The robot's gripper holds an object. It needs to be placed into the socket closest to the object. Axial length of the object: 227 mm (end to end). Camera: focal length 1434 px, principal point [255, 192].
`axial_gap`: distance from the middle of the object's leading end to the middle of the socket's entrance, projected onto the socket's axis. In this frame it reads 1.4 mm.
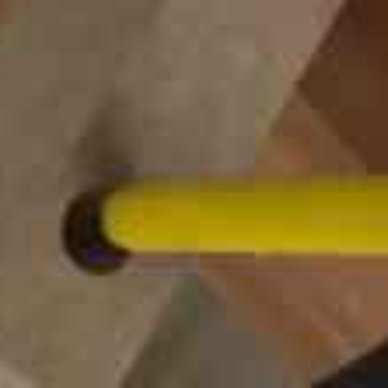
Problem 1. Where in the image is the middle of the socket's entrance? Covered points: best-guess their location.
[100, 231]

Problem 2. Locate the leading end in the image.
[120, 217]

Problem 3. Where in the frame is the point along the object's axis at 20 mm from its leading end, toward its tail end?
[224, 217]

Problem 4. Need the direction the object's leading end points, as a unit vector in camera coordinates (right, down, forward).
[-0.66, 0.01, 0.75]

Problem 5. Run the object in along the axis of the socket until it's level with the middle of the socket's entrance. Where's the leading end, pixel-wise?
[114, 217]

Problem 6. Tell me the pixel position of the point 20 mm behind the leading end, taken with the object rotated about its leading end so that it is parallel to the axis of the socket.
[217, 225]

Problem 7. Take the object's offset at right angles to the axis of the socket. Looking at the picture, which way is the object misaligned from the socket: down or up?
Up

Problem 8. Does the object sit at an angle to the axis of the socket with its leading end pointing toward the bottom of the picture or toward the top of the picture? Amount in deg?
2.8° down

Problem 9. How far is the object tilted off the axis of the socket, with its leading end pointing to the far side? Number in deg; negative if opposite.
-2.6

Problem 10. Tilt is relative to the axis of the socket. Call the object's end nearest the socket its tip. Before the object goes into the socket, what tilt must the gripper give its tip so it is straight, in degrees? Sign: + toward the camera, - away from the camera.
-2.6°

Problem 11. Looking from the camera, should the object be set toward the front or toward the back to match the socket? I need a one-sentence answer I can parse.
It should be set toward the front.

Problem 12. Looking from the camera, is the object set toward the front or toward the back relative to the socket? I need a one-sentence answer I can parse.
It is set toward the back.
